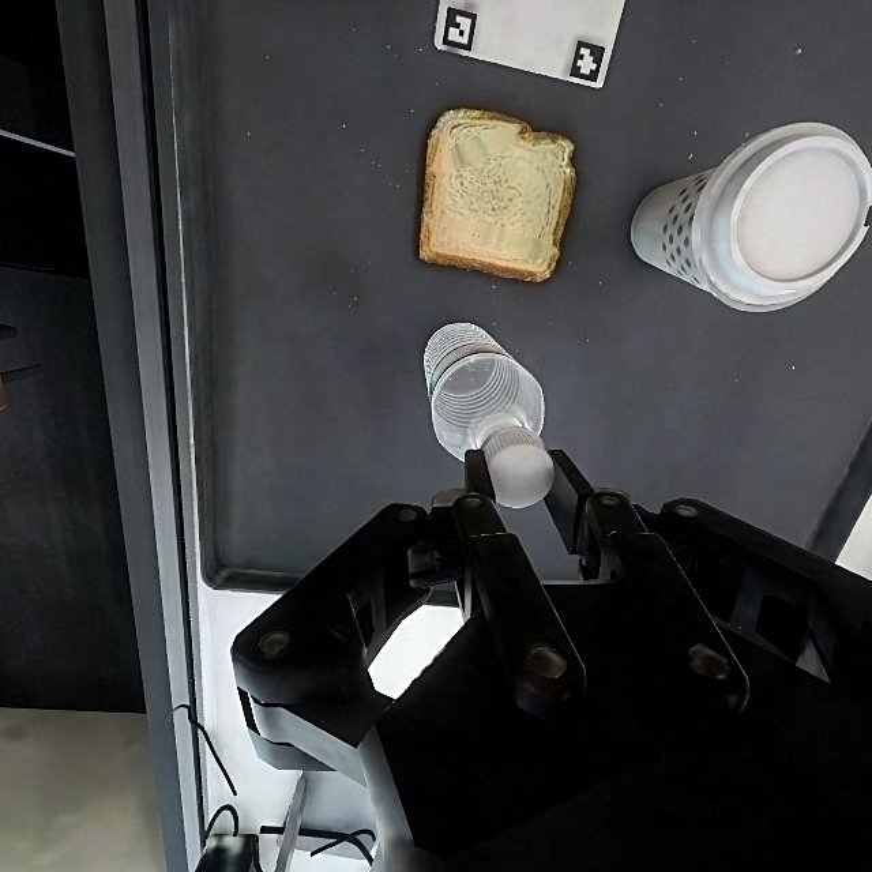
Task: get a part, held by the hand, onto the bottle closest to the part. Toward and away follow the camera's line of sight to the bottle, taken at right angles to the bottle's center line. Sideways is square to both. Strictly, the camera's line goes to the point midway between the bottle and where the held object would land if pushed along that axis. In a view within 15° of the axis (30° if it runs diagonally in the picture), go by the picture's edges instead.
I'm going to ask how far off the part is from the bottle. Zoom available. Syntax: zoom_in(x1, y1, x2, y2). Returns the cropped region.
zoom_in(440, 360, 580, 500)
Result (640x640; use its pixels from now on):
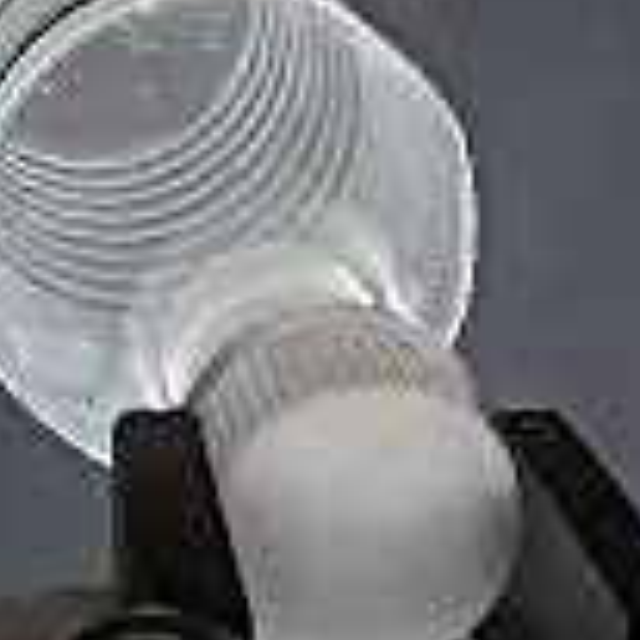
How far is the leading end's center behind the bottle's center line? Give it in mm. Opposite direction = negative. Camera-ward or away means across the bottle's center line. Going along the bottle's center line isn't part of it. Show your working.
Leading end at [325, 452], bottle at [294, 396]
Gap along the axis ≈ 21.7 mm
Pushed straight on, it lands at [278, 356]
Its miss has a component of 43.5 px toward the viewer
Scale that way ≈ 9.55 px/mm
Offset = 43.5 / 9.55 = 4.6 mm
Answer: -4.6
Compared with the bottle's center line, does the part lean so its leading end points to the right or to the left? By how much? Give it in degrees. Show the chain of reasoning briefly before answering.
Leading end at [325, 452]
10 mm back along its center line: [348, 503]
If it were straight, that would be at [350, 504]
The difference has a component of 1.6 px to the left
At about 12.6 px/mm, that's 1.6 / 12.6 = 0.1 mm
Its back end leans asin(0.1 / 10) = 1° that way, so its leading end points to the right
Answer: 1° right
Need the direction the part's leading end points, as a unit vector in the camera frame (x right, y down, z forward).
[-0.03, -0.36, 0.93]
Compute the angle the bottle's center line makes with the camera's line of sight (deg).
26
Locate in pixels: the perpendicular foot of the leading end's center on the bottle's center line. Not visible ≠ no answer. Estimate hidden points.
[343, 496]
